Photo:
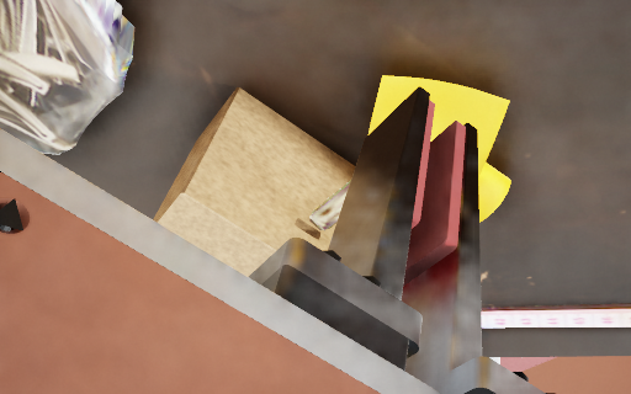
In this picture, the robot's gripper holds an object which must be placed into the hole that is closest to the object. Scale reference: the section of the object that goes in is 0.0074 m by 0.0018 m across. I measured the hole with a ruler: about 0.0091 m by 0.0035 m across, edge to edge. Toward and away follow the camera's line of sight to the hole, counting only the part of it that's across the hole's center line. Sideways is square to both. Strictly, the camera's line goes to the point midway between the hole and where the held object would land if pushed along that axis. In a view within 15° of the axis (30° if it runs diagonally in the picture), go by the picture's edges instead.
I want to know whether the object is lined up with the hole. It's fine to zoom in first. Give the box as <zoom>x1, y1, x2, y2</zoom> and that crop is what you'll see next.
<zoom>250, 130, 380, 260</zoom>
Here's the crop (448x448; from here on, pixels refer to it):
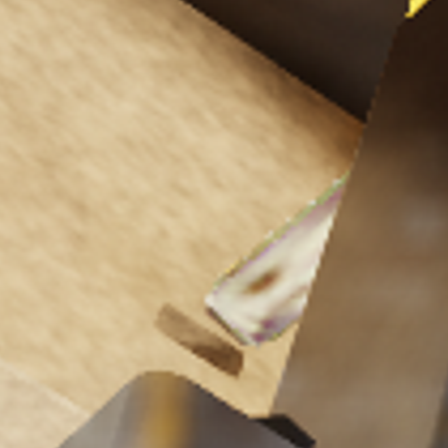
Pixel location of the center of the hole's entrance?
[200, 341]
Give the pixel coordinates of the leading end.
[225, 326]
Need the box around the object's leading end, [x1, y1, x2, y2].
[198, 300, 251, 351]
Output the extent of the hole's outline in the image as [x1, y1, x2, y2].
[155, 304, 244, 376]
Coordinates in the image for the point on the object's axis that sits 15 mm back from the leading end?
[321, 247]
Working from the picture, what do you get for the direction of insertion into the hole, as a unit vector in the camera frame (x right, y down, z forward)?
[-0.55, 0.52, 0.65]
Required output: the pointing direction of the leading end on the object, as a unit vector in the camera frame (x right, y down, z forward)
[-0.53, 0.46, 0.71]
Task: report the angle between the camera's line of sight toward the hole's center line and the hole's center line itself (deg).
47.0 degrees
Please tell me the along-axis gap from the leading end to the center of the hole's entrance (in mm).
3.2 mm
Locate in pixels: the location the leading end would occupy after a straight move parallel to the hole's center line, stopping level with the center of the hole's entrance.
[205, 344]
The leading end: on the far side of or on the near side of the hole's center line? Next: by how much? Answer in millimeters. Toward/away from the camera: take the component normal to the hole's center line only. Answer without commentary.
far side, 0.2 mm
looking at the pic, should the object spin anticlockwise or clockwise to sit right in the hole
anticlockwise
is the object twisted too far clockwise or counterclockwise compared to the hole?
clockwise
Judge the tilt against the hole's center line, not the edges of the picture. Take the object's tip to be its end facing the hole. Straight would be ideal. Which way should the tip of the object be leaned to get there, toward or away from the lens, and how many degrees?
Toward the lens, 4.5°
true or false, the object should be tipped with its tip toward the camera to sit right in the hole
true
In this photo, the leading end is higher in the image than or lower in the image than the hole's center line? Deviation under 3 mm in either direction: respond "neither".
neither
